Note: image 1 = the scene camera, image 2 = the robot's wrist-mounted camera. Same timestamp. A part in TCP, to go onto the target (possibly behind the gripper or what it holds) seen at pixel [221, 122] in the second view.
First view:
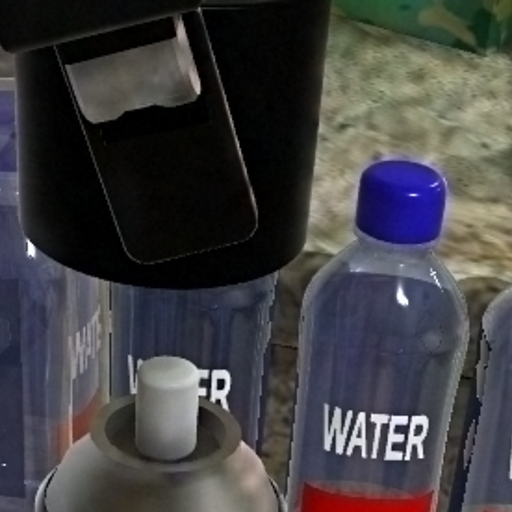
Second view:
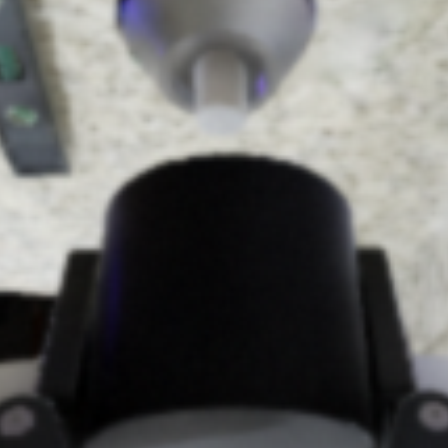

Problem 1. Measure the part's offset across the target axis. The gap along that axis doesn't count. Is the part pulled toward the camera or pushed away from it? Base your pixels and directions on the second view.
pulled
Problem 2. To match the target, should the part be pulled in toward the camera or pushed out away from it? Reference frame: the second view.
Pushed out
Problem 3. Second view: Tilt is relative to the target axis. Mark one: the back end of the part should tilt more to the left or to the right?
right
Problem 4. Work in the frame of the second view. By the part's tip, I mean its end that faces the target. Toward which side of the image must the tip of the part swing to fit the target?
Left
